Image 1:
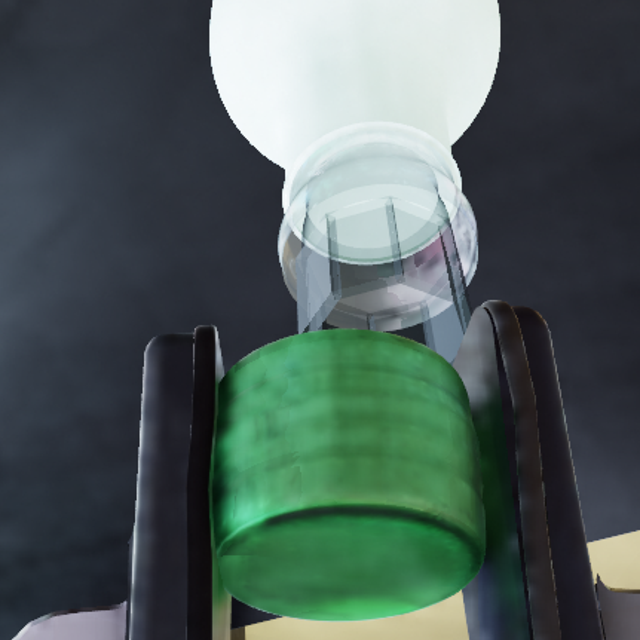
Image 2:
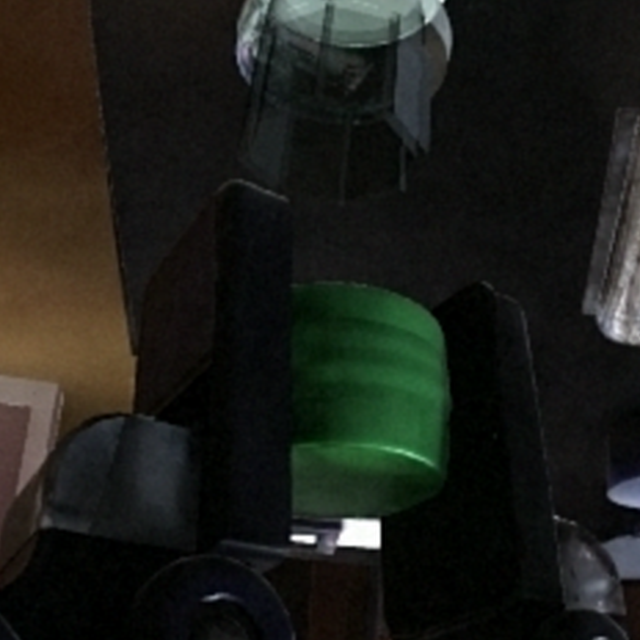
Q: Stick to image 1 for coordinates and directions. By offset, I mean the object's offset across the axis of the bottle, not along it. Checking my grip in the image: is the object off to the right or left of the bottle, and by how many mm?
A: Left, 6.1 mm

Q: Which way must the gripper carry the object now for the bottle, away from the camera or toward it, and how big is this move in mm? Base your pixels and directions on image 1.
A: Away from the camera, 9.5 mm.

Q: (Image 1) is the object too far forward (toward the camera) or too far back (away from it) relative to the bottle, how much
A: too far forward, 9.5 mm

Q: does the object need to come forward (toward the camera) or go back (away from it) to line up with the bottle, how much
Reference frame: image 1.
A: back, 9.5 mm

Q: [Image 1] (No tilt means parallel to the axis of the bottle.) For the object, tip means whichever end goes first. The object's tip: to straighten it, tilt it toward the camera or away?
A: Away, by 6°.

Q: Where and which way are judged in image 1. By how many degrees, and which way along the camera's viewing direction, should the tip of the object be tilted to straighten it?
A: 6° away from the camera
